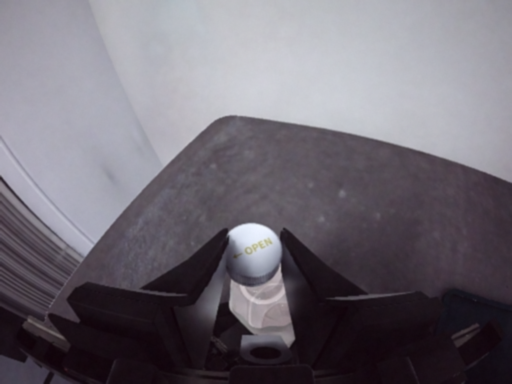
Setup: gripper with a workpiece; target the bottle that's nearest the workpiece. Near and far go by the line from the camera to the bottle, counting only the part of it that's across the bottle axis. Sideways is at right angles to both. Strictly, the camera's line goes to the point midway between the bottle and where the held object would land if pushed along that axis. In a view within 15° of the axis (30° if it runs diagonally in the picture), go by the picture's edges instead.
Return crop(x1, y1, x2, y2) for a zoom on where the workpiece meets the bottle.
crop(200, 220, 300, 320)
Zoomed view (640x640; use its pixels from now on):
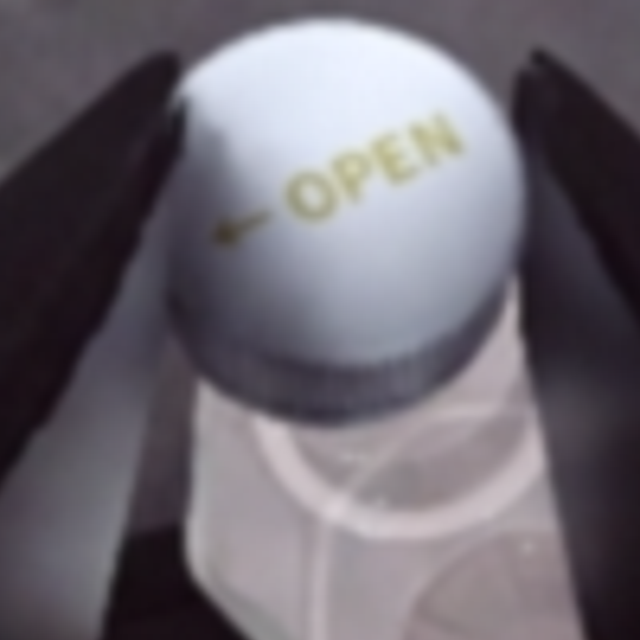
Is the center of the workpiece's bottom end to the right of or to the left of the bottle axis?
Left
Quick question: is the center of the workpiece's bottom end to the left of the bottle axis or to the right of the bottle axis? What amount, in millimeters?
1.9 mm left
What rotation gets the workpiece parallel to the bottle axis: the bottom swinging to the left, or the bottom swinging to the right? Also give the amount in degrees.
11° right
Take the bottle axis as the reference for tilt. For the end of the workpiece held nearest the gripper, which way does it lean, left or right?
right
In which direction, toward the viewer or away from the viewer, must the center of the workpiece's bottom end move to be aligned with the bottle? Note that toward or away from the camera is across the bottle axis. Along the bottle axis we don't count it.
Toward
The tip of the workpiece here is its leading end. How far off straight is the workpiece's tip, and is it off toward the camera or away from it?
7°, away from the camera
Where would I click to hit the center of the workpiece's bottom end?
(328, 259)
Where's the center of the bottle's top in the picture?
(387, 333)
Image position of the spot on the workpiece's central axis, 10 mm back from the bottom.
(332, 209)
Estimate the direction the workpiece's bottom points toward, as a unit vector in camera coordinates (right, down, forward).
[-0.05, 0.64, 0.77]
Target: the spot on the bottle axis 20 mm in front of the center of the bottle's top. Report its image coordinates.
(344, 238)
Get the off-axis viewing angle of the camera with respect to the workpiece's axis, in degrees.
23
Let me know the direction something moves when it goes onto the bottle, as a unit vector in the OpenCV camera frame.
[0.18, 0.66, 0.73]
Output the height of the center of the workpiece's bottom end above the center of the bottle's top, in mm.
11.3
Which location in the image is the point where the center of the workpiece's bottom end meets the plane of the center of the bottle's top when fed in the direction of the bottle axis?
(353, 310)
